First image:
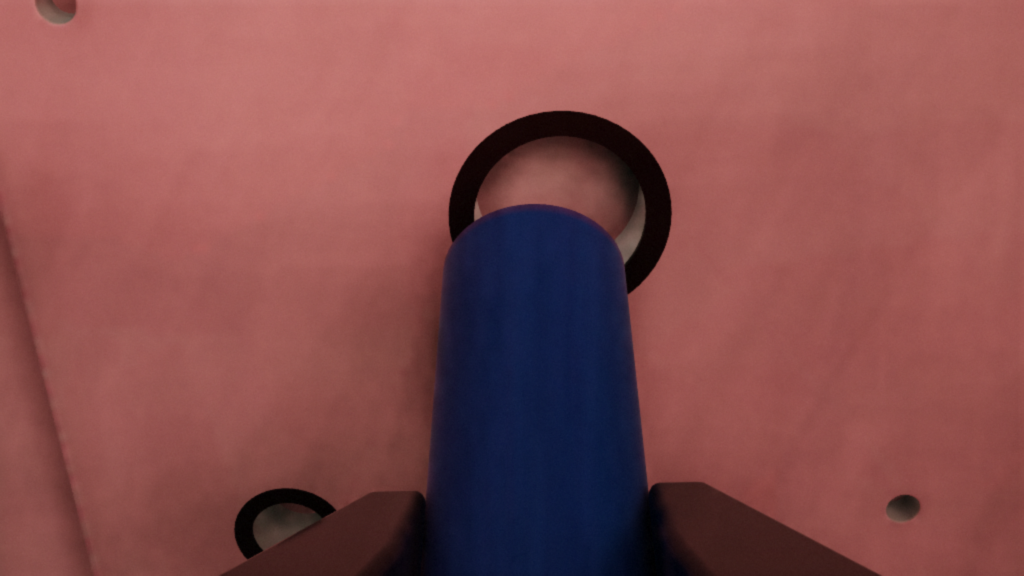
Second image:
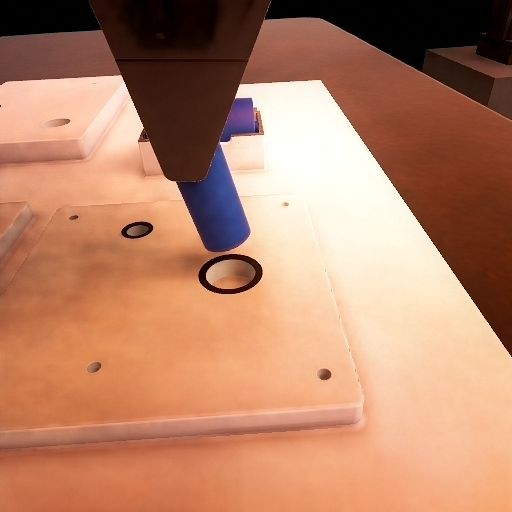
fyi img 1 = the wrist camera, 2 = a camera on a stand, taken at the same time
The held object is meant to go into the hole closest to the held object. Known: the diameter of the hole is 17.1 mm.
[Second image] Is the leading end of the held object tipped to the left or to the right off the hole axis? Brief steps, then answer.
Leading end at [227, 238]
20 mm back along its center line: [206, 185]
If it were straight, that would be at [222, 183]
The difference has a component of 15.8 px to the left
At about 3.29 px/mm, that's 15.8 / 3.29 = 4.8 mm
Its back end leans asin(4.8 / 20) = 14° that way, so its leading end points to the right
Final answer: Right

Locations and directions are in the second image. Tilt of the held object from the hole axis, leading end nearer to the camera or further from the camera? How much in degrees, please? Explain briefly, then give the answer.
If it were straight, the held object would be seen about 57° from end-on
It's seen about 59° from end-on
Its back end leans 59 - 57 = 2° further from the camera, so its leading end points nearer to the camera
Final answer: Nearer, 2 degrees
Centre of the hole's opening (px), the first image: [559, 218]
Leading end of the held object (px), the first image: [533, 274]
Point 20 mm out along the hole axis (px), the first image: [567, 309]
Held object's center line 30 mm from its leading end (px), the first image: [537, 540]
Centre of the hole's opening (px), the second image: [230, 272]
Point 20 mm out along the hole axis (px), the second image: [225, 223]
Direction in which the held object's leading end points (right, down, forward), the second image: [0.28, 0.78, 0.57]
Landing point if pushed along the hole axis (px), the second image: [230, 267]
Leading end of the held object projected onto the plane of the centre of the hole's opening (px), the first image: [532, 219]
